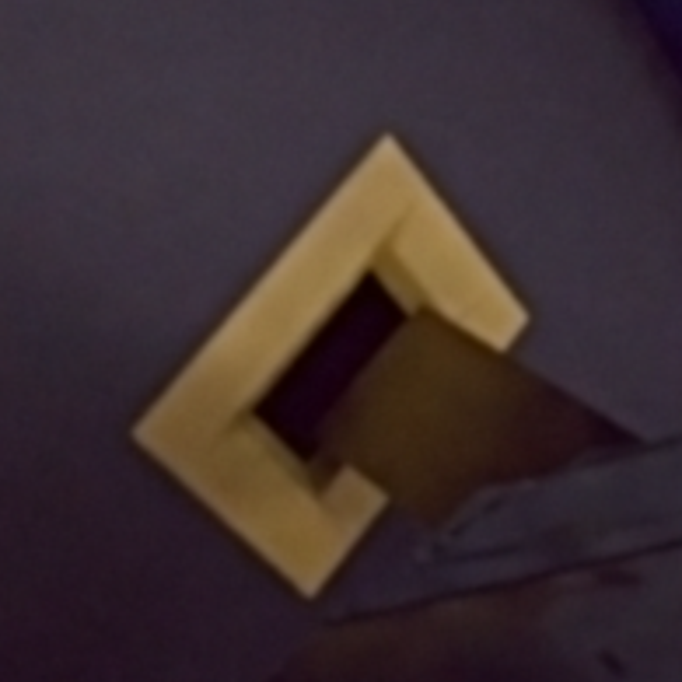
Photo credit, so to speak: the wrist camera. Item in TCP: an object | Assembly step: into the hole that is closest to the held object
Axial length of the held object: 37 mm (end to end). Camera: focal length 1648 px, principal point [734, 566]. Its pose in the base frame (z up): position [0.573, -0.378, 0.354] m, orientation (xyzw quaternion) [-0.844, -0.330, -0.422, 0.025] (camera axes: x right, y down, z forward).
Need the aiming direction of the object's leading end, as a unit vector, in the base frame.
[-0.02, 0.20, -0.98]
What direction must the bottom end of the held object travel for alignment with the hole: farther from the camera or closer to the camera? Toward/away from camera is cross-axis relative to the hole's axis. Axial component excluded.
Closer
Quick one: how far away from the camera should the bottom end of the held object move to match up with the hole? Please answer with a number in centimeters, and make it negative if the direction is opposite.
-0.21
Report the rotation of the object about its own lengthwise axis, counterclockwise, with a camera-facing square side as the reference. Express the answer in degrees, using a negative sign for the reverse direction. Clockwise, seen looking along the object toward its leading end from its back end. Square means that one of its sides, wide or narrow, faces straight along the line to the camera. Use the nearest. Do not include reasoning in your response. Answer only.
-6.0
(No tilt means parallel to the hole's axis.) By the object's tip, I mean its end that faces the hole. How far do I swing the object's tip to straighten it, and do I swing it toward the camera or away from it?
4.4°, toward the camera
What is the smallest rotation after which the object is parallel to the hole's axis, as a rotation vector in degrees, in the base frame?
[-12, -1, 0]
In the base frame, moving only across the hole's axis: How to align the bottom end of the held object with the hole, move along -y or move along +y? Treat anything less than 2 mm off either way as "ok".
ok
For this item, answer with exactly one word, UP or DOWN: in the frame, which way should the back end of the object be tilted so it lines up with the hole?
UP
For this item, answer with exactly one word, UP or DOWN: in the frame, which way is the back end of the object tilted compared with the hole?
DOWN
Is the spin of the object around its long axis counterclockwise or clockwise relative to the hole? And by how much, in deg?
6.2° counterclockwise
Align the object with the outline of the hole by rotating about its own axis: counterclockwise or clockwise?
Clockwise
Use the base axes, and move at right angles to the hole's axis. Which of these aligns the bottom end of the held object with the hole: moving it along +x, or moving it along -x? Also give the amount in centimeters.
0.21 cm -x
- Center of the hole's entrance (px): [349, 370]
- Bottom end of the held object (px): [386, 386]
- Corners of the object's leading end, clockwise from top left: [421, 301], [461, 341], [352, 470], [309, 434]
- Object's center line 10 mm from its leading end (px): [462, 439]
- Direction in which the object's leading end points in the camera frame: [-0.62, -0.40, 0.68]
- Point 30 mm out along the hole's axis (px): [668, 458]
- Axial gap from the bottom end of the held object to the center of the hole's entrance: 0.14 cm
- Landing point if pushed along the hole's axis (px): [374, 383]
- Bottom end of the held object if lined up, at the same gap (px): [362, 373]
